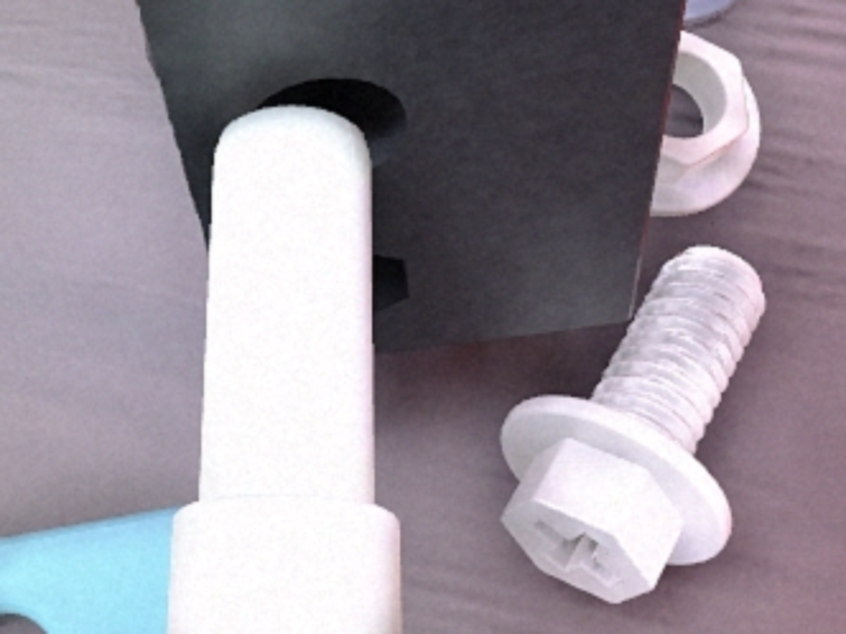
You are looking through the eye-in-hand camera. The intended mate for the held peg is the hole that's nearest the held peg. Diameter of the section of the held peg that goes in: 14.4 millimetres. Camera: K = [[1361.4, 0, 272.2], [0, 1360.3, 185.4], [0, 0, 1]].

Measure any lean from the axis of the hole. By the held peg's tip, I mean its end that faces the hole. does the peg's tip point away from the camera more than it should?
no

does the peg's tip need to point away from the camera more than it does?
yes

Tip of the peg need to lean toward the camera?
No

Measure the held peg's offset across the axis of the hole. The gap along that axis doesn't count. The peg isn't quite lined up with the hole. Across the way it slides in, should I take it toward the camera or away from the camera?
away

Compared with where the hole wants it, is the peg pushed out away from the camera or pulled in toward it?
Pulled in

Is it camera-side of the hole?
Yes.

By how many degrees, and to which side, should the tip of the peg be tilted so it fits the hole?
7° to the left

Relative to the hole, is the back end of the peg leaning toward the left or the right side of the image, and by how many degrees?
Toward the left side, 7 degrees

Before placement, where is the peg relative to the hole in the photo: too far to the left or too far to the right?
It's too far to the left.

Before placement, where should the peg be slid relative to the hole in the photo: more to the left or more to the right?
It should be slid more to the right.

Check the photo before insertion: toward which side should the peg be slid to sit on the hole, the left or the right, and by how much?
The right, 3.1 mm
